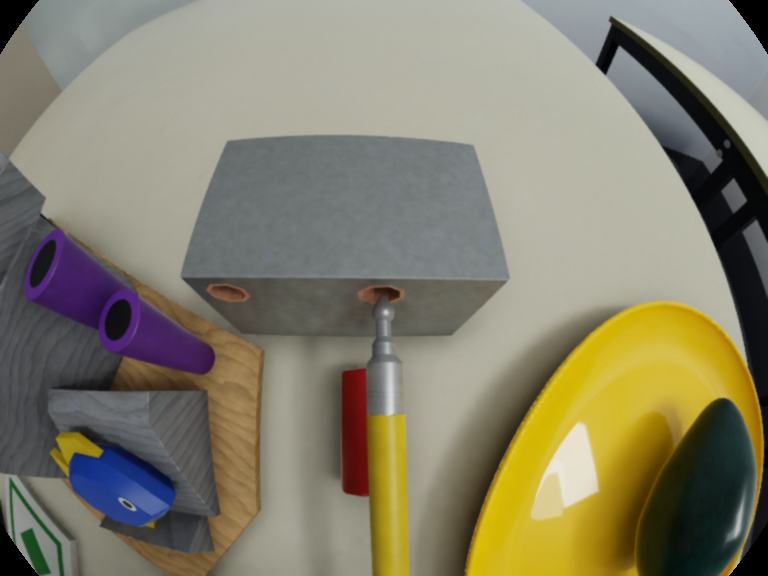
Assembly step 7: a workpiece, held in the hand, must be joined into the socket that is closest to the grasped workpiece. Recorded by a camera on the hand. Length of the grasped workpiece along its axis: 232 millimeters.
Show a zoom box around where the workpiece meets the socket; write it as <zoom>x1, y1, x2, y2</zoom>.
<zoom>310, 250, 440, 380</zoom>
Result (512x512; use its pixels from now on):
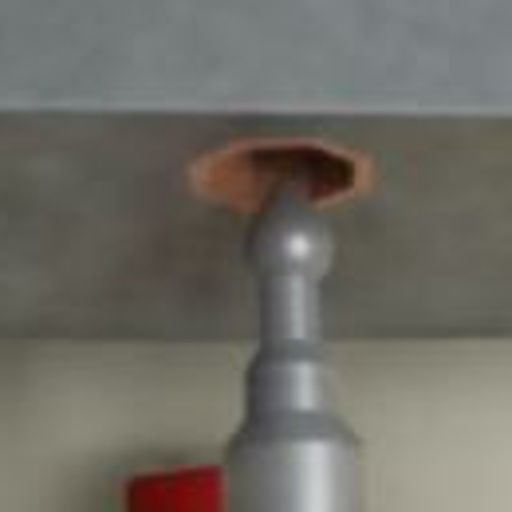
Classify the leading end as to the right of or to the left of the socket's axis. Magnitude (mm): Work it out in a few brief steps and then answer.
Leading end at [286, 183], socket at [280, 177]
Gap along the axis ≈ 0.6 mm
Pushed straight in, it lands at [285, 174]
Its miss has a component of 5.3 px right
Scale that way ≈ 14.97 px/mm
Offset = 5.3 / 14.97 = 0.4 mm
Answer: right, 0.4 mm
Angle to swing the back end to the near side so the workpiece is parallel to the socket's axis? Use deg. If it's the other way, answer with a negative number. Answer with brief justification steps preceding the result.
If it were straight, the workpiece would be seen about 67° from end-on
It's seen about 71° from end-on
Its back end leans 71 - 67 = 4° to the far side, so its leading end points to the near side
Answer: +4
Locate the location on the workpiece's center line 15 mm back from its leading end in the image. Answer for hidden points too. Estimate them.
[292, 407]
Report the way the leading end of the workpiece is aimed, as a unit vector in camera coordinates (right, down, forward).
[-0.03, -0.93, 0.36]
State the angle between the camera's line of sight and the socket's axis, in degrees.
67°
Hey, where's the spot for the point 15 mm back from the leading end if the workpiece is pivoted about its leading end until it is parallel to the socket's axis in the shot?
[292, 405]
